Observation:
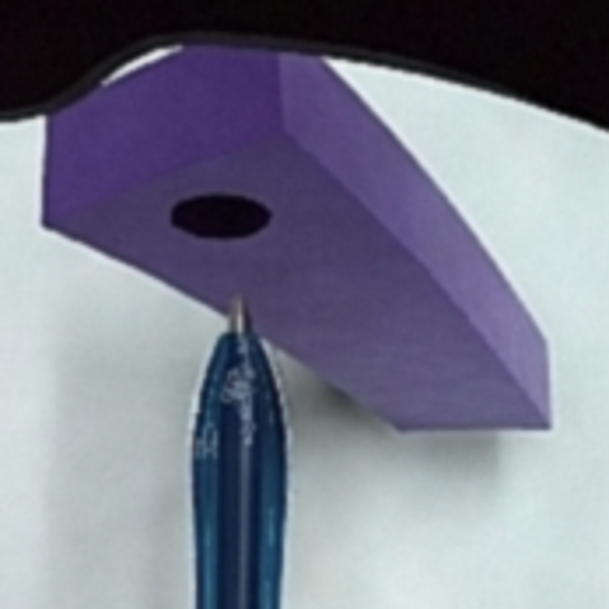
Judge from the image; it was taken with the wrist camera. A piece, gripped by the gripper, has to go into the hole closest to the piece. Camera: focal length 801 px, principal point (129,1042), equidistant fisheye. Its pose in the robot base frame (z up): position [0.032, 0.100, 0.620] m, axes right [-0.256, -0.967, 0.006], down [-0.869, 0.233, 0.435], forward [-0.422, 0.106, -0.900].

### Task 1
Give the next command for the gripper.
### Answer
Move the piece 1.6 mm left and 4.5 mm away from the camera. Then guide it straight in.
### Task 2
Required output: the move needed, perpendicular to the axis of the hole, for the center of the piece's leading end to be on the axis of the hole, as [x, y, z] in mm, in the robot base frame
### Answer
[0.3, 1.0, -4.6]
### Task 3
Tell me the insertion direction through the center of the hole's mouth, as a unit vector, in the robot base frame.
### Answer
[0.96, -0.26, 0.00]
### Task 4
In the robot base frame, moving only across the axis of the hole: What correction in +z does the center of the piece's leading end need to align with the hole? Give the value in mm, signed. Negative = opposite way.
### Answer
-4.6
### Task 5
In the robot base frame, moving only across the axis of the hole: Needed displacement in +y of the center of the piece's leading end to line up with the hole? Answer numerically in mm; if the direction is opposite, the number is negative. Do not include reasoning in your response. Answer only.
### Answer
1.0
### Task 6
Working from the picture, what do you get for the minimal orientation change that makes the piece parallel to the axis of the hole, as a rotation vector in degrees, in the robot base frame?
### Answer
[0, 1, 0]
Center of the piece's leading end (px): (238,293)
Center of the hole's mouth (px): (221,218)
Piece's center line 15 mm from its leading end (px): (239,421)
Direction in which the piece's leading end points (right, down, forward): [0.00, -0.89, -0.45]
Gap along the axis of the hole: 12.9 mm
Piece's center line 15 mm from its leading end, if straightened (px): (239,420)
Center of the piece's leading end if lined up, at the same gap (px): (222,310)
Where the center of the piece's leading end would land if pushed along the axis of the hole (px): (236,198)
